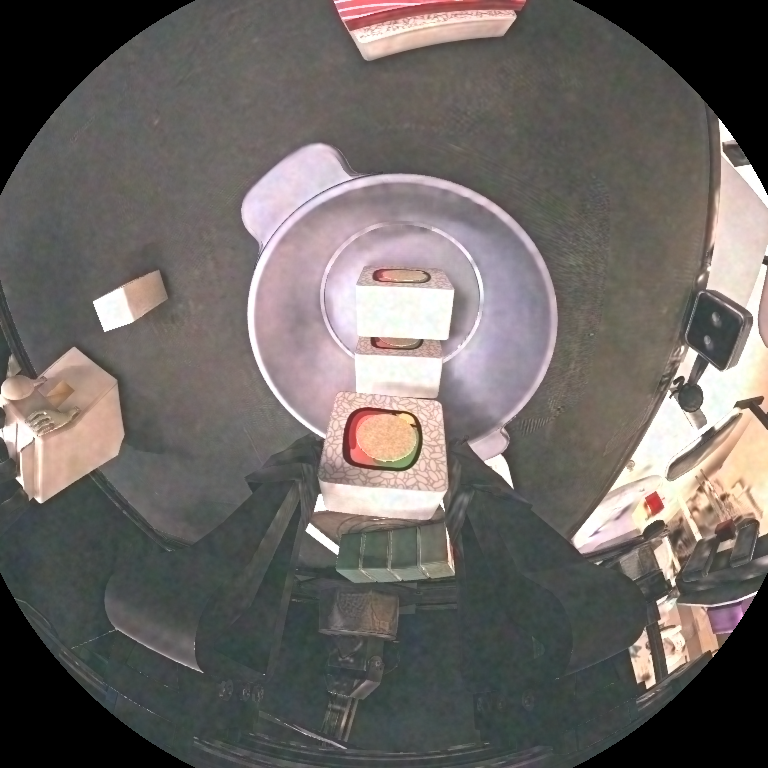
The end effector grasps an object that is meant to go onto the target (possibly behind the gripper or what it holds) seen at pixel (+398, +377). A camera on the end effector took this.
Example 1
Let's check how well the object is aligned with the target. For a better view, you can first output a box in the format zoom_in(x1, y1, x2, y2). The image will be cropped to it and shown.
zoom_in(270, 270, 580, 580)
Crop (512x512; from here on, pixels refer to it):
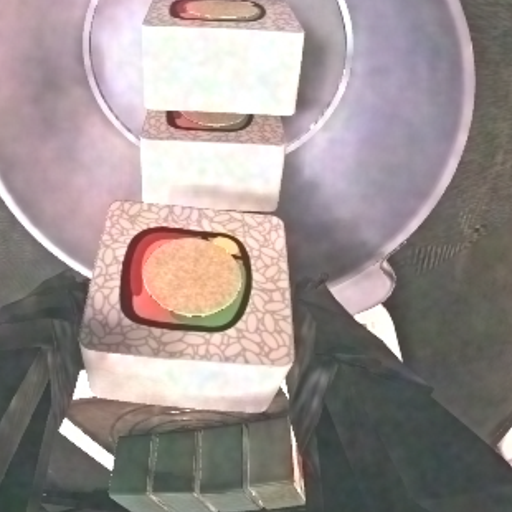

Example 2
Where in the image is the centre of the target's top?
(212, 178)

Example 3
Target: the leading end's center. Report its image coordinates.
(199, 161)

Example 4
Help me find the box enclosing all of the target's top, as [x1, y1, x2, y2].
[142, 139, 285, 213]

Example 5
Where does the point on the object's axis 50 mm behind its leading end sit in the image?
(184, 348)

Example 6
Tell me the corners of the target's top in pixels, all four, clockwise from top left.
(142, 139), (285, 145), (276, 213), (146, 208)

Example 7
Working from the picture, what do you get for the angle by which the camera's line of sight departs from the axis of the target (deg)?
33.8°

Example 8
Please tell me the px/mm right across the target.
3.8

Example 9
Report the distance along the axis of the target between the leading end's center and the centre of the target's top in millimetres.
6 mm

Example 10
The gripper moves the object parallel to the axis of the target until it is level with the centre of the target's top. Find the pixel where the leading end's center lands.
(200, 148)

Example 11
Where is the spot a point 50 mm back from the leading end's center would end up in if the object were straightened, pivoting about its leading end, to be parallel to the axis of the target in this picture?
(187, 328)

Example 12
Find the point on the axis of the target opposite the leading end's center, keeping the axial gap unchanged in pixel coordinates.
(212, 192)

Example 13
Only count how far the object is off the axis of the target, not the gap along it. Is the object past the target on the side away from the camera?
No

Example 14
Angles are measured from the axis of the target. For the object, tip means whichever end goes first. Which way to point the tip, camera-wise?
Away from the camera.

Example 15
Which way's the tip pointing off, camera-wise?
Toward the camera.

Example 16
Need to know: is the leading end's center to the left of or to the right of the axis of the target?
left

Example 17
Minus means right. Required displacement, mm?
-4 mm
